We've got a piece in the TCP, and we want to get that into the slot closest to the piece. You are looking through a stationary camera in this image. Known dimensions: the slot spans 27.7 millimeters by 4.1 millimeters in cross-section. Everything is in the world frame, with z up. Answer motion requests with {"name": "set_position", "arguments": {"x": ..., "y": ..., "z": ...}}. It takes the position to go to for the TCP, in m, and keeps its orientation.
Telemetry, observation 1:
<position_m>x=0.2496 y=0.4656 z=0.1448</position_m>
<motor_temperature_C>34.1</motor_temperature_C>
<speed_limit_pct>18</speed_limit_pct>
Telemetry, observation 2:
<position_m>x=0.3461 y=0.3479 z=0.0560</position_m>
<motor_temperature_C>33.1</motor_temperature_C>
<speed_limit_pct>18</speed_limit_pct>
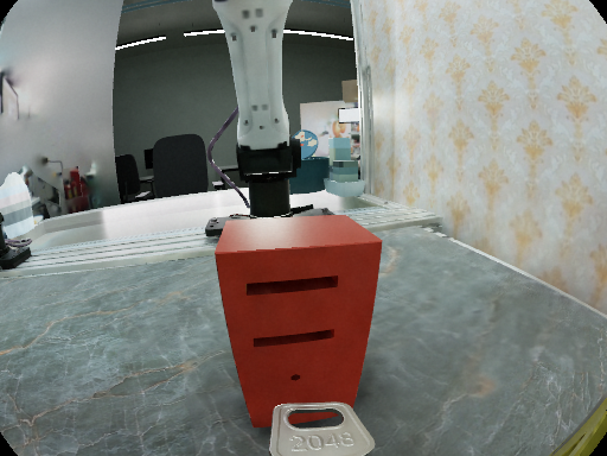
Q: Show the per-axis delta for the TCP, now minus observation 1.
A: x=0.0965 y=-0.1177 z=-0.0888
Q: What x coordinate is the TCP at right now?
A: 0.3461 m
